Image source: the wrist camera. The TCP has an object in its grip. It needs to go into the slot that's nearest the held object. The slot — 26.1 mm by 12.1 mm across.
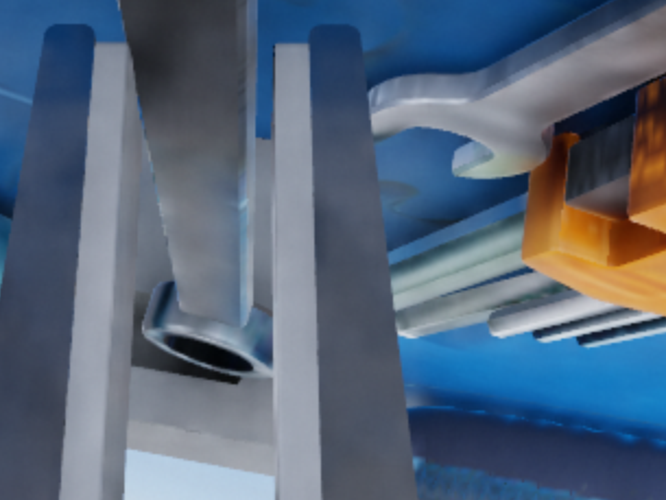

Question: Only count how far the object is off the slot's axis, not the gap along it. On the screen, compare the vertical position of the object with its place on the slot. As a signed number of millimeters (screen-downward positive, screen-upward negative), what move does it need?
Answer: -3 mm
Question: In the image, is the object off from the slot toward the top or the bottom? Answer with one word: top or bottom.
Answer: bottom
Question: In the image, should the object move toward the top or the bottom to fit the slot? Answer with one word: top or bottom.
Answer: top
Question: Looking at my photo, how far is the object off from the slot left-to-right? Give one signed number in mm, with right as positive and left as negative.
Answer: +8 mm
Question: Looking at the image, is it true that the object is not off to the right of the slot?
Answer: No
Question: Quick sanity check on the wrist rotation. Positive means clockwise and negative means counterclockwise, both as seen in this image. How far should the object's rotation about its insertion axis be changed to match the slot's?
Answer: -6°
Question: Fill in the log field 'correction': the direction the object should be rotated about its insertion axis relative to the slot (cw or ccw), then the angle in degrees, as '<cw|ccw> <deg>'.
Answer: ccw 6
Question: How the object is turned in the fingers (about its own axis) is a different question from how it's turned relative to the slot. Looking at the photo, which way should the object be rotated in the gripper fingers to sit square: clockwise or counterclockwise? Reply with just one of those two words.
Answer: counterclockwise
